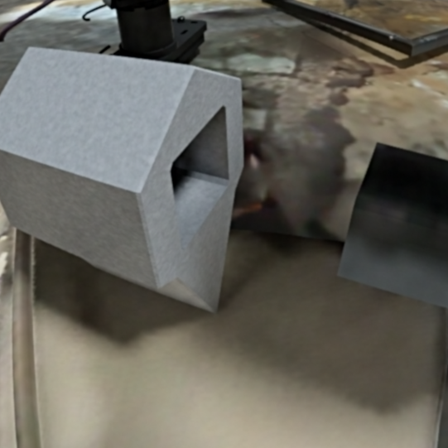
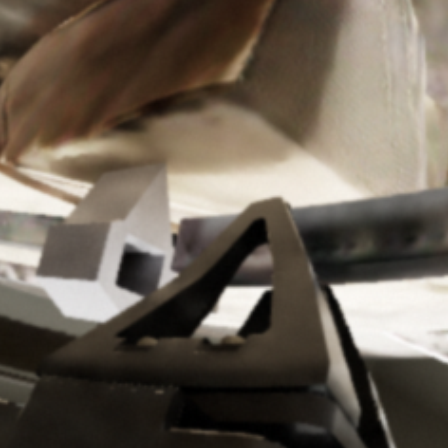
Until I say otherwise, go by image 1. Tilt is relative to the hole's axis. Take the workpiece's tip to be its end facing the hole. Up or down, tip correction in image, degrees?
Down 3°
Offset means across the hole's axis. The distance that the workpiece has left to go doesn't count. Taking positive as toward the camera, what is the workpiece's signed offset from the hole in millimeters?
-7 mm
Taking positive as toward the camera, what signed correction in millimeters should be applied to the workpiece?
+7 mm
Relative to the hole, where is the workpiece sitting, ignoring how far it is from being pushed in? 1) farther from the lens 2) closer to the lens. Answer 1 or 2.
1
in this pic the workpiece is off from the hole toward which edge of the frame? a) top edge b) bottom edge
a
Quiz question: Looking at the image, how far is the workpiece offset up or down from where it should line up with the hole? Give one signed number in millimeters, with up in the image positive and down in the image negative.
+1 mm
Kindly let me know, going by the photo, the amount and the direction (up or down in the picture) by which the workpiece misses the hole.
Up, 1 mm
